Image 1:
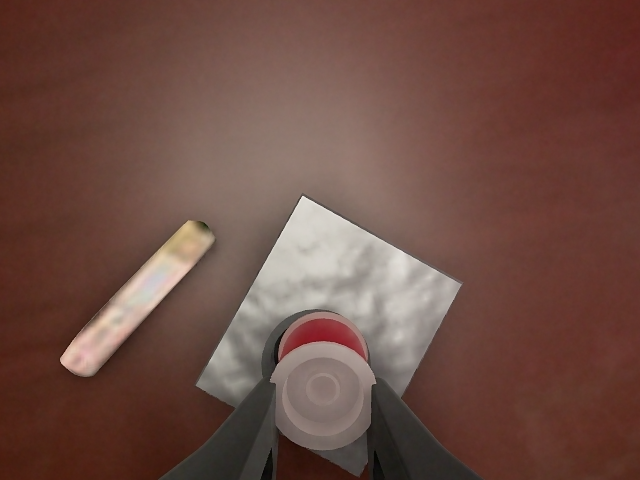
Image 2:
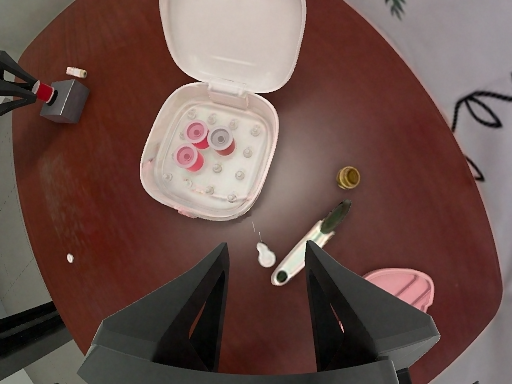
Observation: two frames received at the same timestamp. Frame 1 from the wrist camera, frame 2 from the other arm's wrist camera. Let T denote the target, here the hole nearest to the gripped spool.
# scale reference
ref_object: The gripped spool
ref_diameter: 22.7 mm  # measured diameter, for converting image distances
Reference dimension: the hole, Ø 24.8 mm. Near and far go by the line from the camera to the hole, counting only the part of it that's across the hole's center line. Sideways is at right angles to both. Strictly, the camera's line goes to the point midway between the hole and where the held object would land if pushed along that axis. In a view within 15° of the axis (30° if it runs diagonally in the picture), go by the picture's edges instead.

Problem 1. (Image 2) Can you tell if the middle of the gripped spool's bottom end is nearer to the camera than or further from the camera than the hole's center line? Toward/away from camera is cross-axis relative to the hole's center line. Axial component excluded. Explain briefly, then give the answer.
Leading end at (50, 95), hole at (52, 98)
Gap along the axis ≈ 8.1 mm
Pushed straight in, it lands at (54, 97)
Its miss has a component of 1.2 px nearer to the camera
Scale that way ≈ 0.31 px/mm
Offset = 1.2 / 0.31 = 3.9 mm
Answer: Nearer

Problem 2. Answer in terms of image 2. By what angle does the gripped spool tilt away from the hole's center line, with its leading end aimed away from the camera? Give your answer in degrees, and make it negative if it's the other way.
-7

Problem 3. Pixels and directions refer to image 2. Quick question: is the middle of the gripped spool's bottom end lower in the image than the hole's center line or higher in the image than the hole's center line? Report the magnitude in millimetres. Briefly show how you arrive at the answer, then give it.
Leading end at (50, 95), hole at (52, 98)
Gap along the axis ≈ 8.1 mm
Pushed straight in, it lands at (54, 97)
Its miss has a component of 1.2 px toward the top of the picture
Scale that way ≈ 0.74 px/mm
Offset = 1.2 / 0.74 = 1.6 mm
Answer: Higher, 1.6 mm
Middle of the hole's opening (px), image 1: (316, 364)
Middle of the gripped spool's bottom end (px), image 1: (323, 354)
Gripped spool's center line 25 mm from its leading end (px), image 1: (322, 392)
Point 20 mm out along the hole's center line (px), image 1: (317, 380)
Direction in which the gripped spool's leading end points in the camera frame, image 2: [0.20, 0.07, 0.98]
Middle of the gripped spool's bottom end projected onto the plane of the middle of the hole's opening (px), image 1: (322, 349)

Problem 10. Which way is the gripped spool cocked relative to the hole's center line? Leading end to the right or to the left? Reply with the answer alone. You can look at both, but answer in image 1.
Right

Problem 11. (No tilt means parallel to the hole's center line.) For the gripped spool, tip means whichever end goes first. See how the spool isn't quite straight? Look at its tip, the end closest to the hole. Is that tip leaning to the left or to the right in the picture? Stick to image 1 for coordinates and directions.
Right
